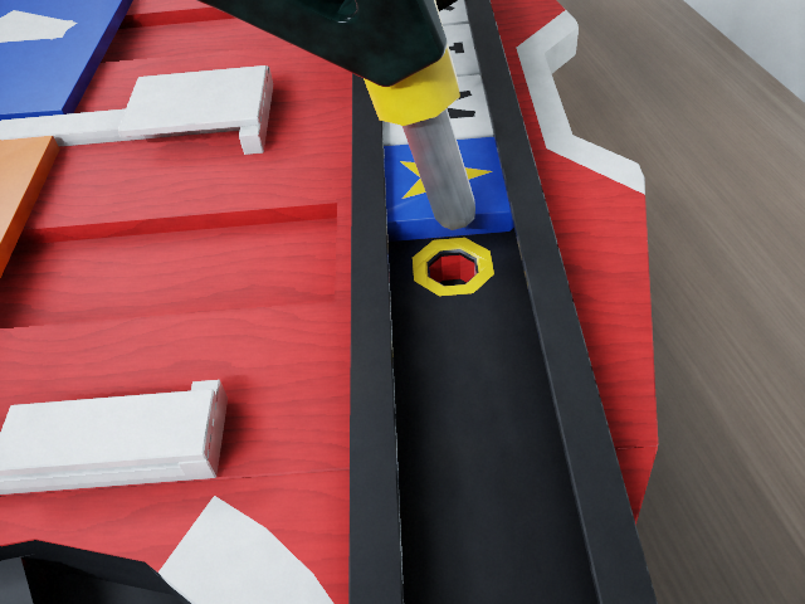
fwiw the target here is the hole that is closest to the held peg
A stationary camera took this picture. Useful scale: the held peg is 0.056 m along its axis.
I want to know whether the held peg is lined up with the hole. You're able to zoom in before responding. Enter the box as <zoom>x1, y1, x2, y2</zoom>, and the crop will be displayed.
<zoom>330, 60, 590, 320</zoom>
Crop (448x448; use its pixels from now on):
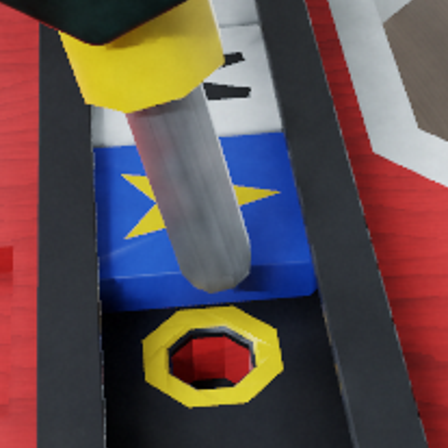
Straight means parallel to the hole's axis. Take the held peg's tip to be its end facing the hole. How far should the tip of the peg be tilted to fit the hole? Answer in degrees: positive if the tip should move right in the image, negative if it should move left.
-14°
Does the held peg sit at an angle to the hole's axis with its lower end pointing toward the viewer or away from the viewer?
Toward
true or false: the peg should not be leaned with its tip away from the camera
false
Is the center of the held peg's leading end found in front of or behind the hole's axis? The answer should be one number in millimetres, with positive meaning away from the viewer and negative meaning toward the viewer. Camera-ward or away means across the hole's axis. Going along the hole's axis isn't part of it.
4.3
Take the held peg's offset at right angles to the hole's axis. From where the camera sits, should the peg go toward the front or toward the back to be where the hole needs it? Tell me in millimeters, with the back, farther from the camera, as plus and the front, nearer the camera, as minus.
-4.3 mm
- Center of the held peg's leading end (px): (221, 275)
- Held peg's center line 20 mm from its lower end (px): (178, 144)
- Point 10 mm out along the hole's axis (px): (209, 298)
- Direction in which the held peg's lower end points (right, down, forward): [0.30, 0.69, 0.66]
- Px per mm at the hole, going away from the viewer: 5.4
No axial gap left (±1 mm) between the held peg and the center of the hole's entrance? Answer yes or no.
No
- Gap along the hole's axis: 10.0 mm
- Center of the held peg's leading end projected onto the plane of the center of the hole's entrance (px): (222, 331)
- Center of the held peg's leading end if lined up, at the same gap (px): (209, 298)
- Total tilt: 14°
